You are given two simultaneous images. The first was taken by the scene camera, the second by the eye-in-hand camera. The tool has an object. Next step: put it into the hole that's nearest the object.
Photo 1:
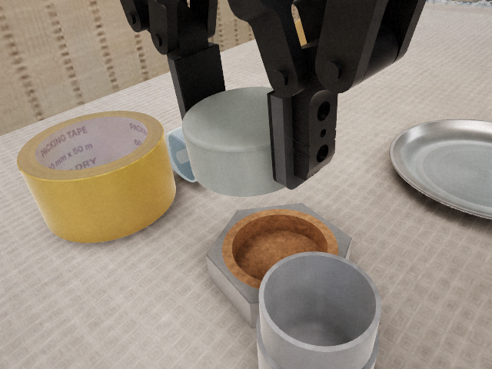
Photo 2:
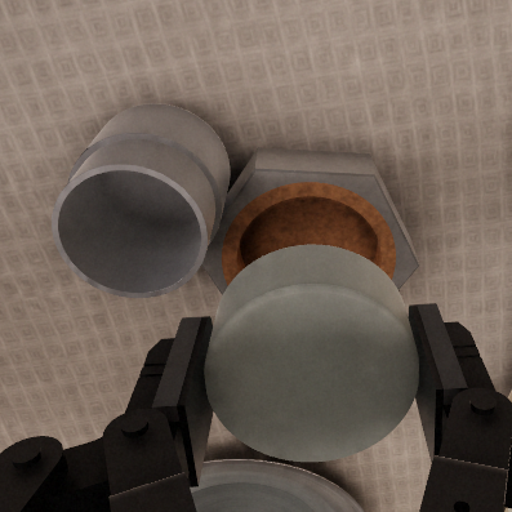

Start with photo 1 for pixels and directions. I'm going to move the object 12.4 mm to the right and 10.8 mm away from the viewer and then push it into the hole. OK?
Not yet. Swing the object's rear end 2.6° to the right and 2.7° away from the viewer, pivoting on its leading end. Then make that move, and guide it straight in.
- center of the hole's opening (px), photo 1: [279, 245]
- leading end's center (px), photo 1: [250, 158]
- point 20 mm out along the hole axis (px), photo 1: [279, 218]
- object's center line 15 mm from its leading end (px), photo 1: [246, 128]
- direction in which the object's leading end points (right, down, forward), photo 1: [0.11, 0.78, 0.62]
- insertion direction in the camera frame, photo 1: [0.06, 0.81, 0.58]
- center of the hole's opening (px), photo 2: [309, 261]
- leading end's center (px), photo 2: [312, 330]
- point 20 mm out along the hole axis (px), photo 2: [310, 291]
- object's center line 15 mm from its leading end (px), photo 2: [312, 363]
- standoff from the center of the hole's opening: 64.1 mm
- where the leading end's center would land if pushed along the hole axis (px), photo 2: [308, 222]
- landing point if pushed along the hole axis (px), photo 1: [257, 260]

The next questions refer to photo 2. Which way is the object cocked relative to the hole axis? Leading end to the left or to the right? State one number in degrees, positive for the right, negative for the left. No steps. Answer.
+0.3
